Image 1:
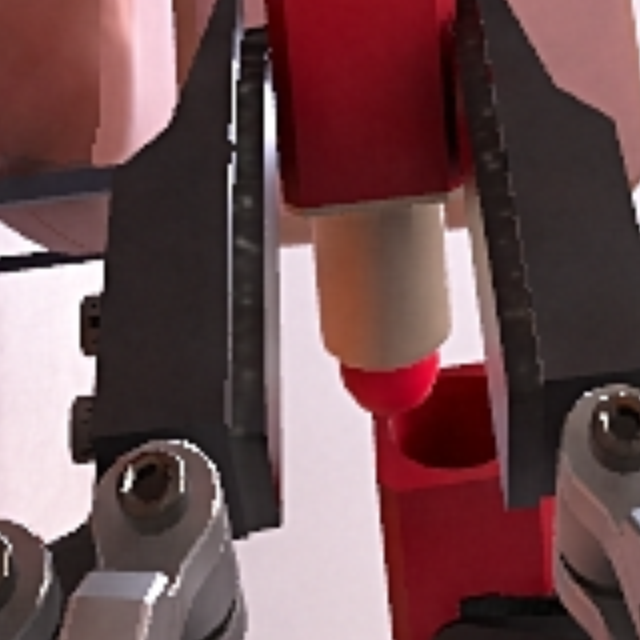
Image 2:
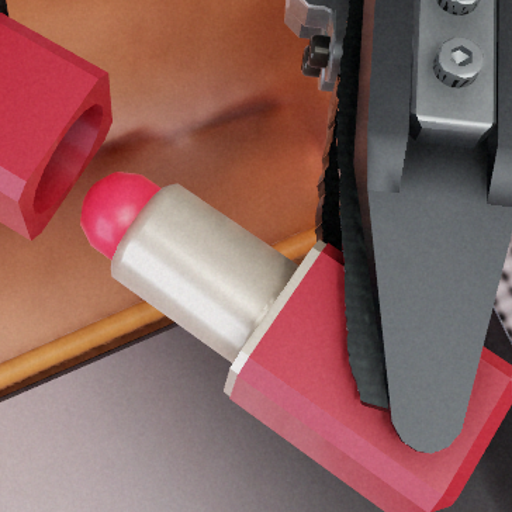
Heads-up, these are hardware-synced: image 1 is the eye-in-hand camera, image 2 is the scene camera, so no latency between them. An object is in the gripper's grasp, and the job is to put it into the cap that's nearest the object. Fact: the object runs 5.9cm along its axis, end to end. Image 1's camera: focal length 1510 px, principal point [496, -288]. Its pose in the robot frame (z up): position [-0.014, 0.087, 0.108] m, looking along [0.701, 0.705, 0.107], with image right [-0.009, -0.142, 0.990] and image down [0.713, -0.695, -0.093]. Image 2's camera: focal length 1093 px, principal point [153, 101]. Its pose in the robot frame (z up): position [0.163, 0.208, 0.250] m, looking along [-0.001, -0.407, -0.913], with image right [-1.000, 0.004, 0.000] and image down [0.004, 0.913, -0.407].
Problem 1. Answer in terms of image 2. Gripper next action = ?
Tilt the object's back end 4.1° toward the top of the picture, pivoting on its leading end. Move the object 2.4 mm toward the top of the picture and 7.3 mm to the near side. Then slide it straight in.
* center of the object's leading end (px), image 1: [392, 403]
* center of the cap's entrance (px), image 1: [458, 420]
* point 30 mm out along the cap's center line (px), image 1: [439, 195]
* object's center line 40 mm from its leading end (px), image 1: [367, 84]
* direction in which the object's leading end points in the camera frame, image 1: [0.06, 0.99, 0.15]
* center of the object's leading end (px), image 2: [91, 192]
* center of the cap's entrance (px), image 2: [68, 159]
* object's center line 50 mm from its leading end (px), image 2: [405, 412]
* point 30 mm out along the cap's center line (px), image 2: [267, 275]
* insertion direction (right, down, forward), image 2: [-0.85, -0.48, 0.21]
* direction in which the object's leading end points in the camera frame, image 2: [-0.81, -0.53, 0.25]
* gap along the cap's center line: 3.3 mm
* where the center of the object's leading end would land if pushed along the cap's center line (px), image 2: [71, 181]
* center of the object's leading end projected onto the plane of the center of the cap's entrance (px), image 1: [395, 427]
